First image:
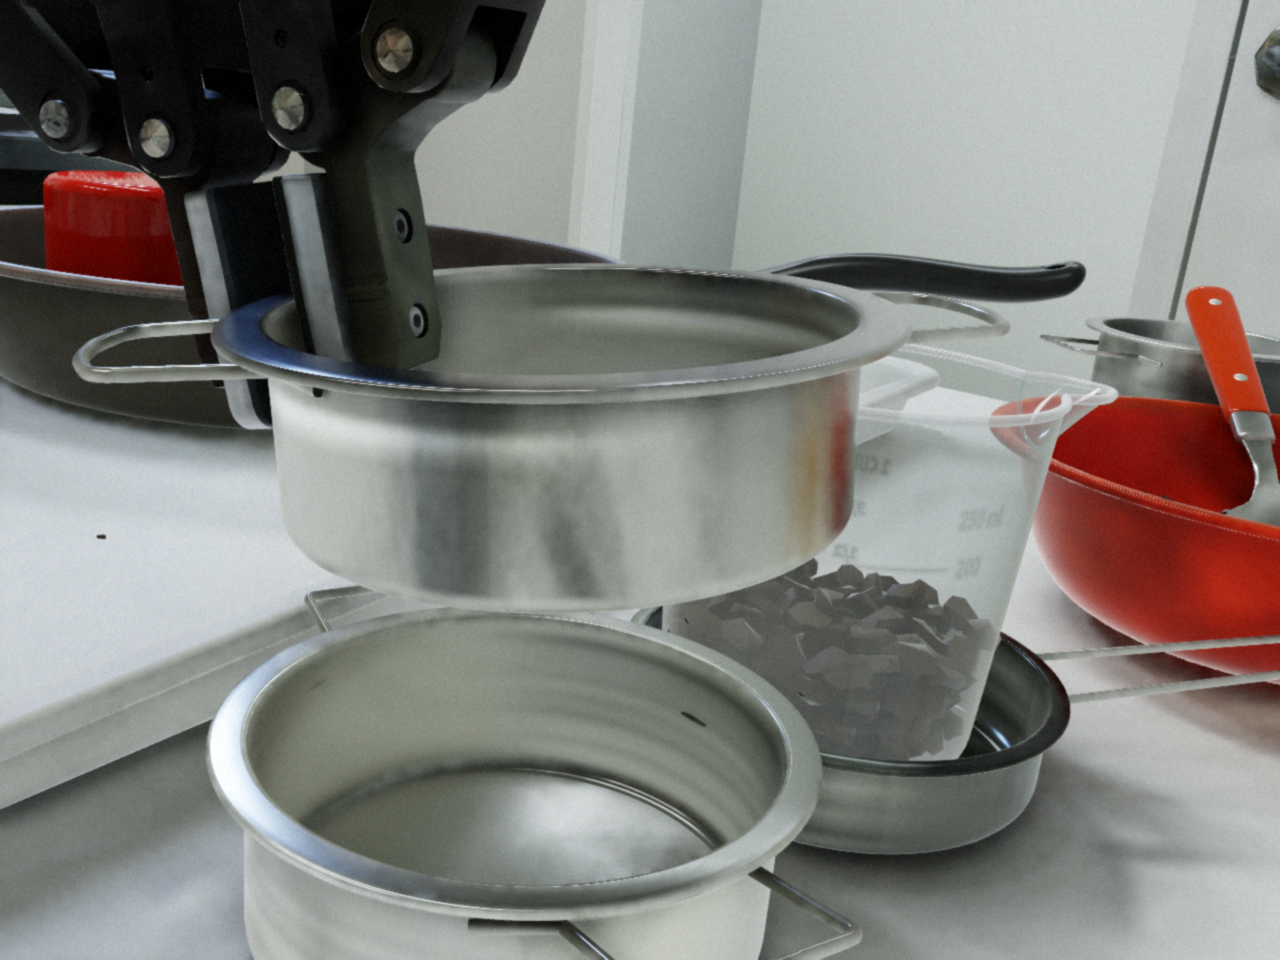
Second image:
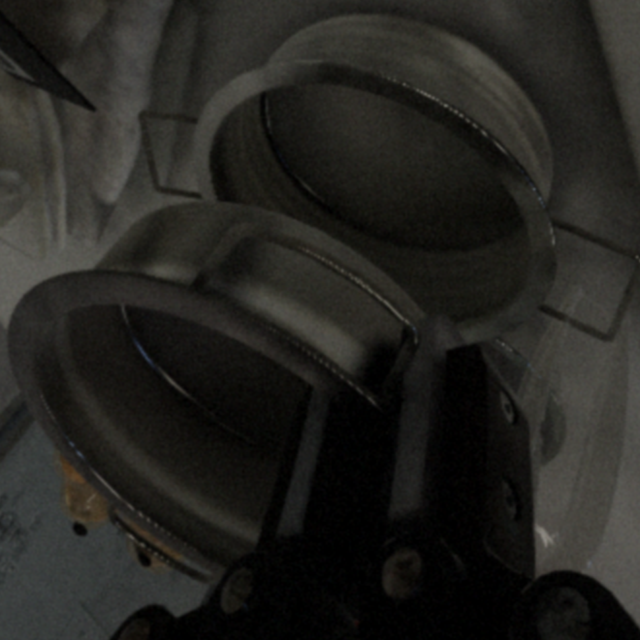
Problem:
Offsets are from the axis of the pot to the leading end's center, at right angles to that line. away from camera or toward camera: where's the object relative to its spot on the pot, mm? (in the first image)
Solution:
toward camera, 2.9 mm
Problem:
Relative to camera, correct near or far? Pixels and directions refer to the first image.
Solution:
Far
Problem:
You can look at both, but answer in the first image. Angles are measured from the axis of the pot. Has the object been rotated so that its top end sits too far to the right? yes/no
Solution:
no
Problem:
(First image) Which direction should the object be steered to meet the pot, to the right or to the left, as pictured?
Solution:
It should be steered to the left.
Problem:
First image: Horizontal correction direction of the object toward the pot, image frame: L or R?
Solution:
L
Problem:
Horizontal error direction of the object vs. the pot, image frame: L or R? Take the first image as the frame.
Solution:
R
